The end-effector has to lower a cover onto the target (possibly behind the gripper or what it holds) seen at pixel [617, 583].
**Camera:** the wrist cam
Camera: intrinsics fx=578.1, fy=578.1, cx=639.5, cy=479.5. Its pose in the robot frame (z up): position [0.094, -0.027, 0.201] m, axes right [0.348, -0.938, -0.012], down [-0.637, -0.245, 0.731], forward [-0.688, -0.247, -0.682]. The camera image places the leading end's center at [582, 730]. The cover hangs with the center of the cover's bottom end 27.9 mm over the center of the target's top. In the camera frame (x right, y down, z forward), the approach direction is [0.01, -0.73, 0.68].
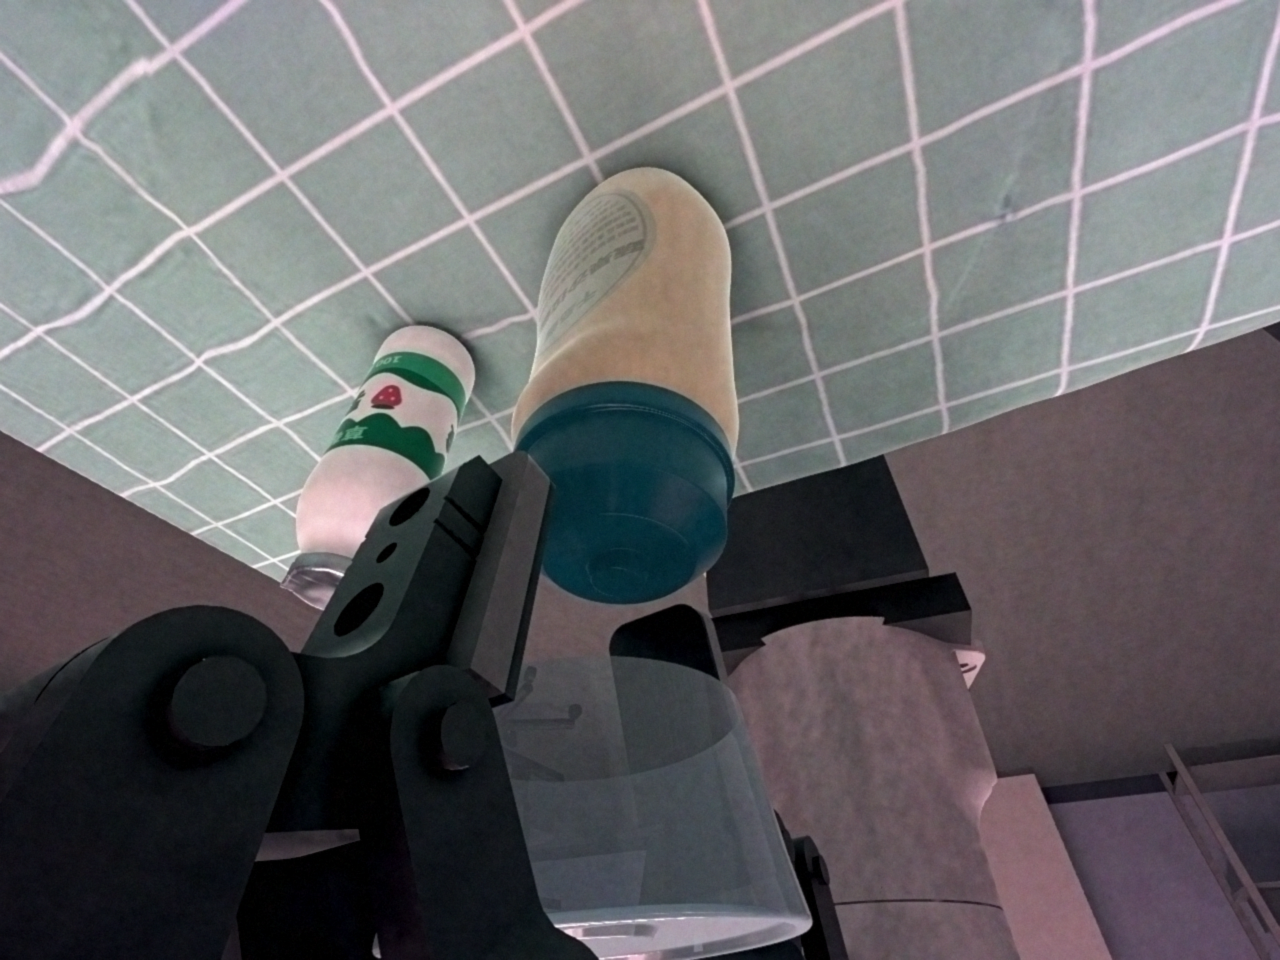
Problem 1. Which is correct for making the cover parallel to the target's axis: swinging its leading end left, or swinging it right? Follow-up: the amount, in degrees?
Right, 5 degrees

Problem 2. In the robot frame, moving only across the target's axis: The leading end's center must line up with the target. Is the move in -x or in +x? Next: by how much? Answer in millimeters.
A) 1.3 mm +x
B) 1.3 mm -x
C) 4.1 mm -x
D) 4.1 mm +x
B

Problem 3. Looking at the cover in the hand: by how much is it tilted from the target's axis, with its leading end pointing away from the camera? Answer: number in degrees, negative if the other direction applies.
+1

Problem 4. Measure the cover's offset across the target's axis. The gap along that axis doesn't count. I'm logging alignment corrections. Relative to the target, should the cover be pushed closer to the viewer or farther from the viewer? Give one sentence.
It should be pushed farther from the viewer.

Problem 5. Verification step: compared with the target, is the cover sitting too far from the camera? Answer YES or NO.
NO

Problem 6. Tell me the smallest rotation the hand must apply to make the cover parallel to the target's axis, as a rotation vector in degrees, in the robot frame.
[-5, -2, 0]

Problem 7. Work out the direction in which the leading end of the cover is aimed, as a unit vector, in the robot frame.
[-0.04, 0.09, -1.00]

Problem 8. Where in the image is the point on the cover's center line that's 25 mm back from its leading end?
[586, 940]

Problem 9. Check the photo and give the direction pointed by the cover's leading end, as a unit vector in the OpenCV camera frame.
[-0.08, -0.72, 0.69]

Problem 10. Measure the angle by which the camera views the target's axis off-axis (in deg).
57 degrees

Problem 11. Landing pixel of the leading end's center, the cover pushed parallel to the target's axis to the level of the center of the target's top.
[594, 574]
